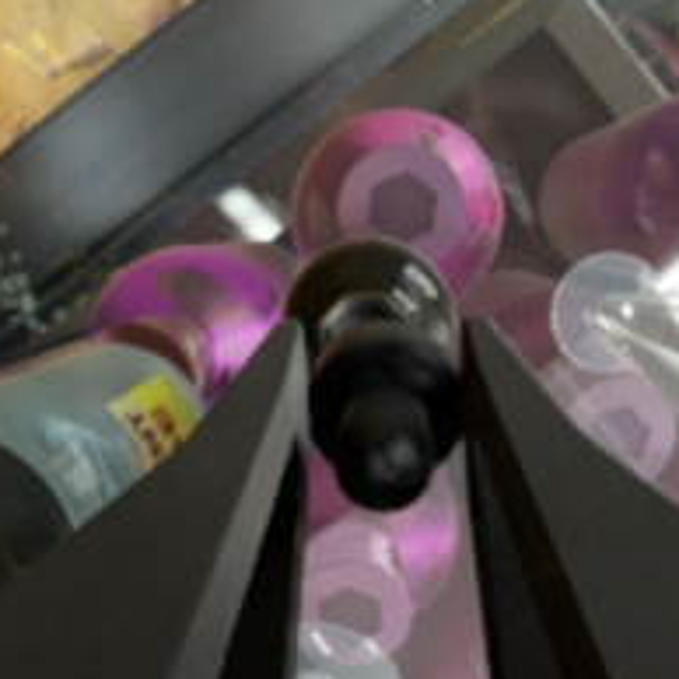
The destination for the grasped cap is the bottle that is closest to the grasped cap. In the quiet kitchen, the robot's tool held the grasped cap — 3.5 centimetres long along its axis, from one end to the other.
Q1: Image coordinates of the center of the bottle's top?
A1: (364, 344)
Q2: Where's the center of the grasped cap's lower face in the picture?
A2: (385, 389)
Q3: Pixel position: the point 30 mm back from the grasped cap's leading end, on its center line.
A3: (383, 466)
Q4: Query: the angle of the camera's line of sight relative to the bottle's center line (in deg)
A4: 8°
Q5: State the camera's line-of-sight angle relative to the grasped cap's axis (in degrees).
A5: 18°
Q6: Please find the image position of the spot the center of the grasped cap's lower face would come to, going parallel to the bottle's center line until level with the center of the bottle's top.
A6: (385, 367)
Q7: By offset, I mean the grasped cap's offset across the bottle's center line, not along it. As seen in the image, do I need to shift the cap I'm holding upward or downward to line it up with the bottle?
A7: upward
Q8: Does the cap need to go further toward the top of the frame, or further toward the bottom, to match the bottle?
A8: Further toward the top
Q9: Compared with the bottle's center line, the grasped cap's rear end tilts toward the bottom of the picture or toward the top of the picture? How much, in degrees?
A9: Down, 6°
